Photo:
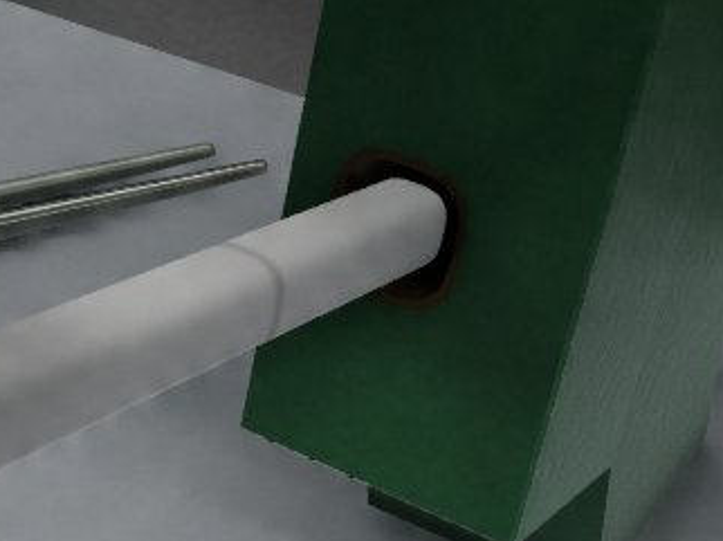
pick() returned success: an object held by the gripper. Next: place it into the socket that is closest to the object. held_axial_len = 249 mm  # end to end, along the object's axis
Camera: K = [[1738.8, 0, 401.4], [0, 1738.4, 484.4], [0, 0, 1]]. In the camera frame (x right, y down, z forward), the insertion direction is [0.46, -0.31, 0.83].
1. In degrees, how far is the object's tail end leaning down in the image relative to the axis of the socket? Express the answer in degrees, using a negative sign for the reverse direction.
1
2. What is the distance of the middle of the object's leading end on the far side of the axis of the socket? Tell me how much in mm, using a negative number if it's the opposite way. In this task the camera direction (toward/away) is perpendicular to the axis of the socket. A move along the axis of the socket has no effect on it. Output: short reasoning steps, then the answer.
Leading end at (412, 219), socket at (394, 230)
Gap along the axis ≈ 3.8 mm
Pushed straight in, it lands at (432, 211)
Its miss has a component of 42.1 px closer to the camera
Scale that way ≈ 9.96 px/mm
Offset = 42.1 / 9.96 = 4.2 mm
Answer: -4.2
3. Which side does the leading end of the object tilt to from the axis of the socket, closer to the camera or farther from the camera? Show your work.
If it were straight, the object would be seen about 29° from end-on
It's seen about 31° from end-on
Its tail end leans 31 - 29 = 2° farther from the camera, so its leading end points closer to the camera
Answer: Closer
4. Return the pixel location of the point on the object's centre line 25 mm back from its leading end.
(250, 289)
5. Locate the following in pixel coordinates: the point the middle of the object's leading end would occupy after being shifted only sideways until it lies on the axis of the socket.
(374, 239)
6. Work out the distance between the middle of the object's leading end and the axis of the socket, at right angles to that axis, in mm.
4.2
